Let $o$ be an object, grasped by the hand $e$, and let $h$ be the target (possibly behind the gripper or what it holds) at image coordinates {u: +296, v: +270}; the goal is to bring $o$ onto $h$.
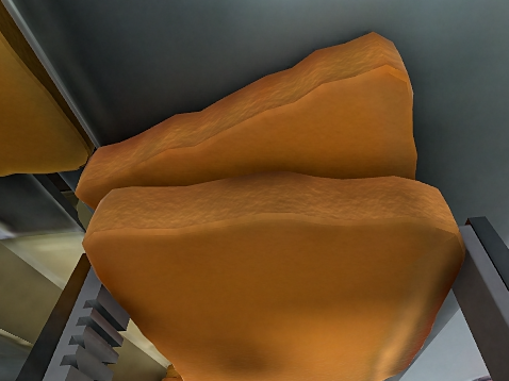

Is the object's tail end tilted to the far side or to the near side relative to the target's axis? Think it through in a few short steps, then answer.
Leading end at (289, 305)
10 mm back along its center line: (291, 333)
If it were straight, that would be at (290, 334)
The difference has a component of 0.9 px to the near side
At about 1.4 px/mm, that's 0.9 / 1.4 = 0.6 mm
Its tail end leans asin(0.6 / 10) = 3° that way, so its leading end points to the far side
Answer: Near side
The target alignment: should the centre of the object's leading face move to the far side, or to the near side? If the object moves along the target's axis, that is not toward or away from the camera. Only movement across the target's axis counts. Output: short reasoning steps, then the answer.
Leading end at (289, 305), target at (296, 270)
Gap along the axis ≈ 5.8 mm
Pushed straight on, it lands at (288, 289)
Its miss has a component of 17.6 px to the far side
Scale that way ≈ 1.83 px/mm
Offset = 17.6 / 1.83 = 9.6 mm
Answer: Near side
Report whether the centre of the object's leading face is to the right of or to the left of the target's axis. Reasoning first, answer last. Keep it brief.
Leading end at (289, 305), target at (296, 270)
Gap along the axis ≈ 5.8 mm
Pushed straight on, it lands at (288, 289)
Its miss has a component of 9.8 px left
Scale that way ≈ 3.29 px/mm
Offset = 9.8 / 3.29 = 3.0 mm
Answer: Left
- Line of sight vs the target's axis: 55 degrees
